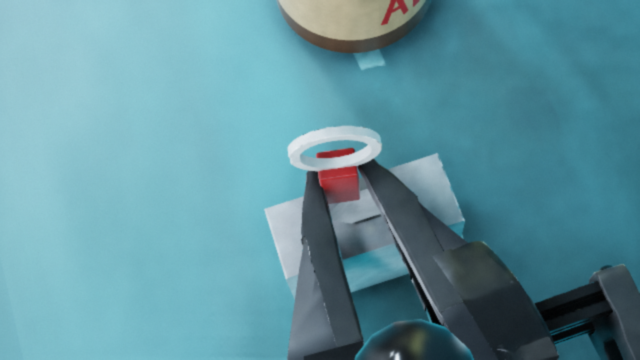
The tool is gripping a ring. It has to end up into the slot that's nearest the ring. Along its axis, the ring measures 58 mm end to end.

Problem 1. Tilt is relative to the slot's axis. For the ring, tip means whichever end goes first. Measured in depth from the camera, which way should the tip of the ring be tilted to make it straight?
Toward the camera
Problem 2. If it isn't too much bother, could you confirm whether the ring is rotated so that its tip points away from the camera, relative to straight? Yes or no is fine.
Yes
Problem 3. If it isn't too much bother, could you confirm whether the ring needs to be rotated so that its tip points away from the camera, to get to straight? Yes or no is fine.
No
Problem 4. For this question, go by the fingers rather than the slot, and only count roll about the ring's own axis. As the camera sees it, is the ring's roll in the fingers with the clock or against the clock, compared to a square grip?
with the clock
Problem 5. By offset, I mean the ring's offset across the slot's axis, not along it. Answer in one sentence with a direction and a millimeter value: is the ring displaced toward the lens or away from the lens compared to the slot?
It is displaced 6 mm away from the lens.
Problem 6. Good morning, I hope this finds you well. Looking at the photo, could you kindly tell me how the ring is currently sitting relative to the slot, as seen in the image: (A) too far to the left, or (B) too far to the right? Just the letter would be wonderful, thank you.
A
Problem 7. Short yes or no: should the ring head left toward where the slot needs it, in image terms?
No
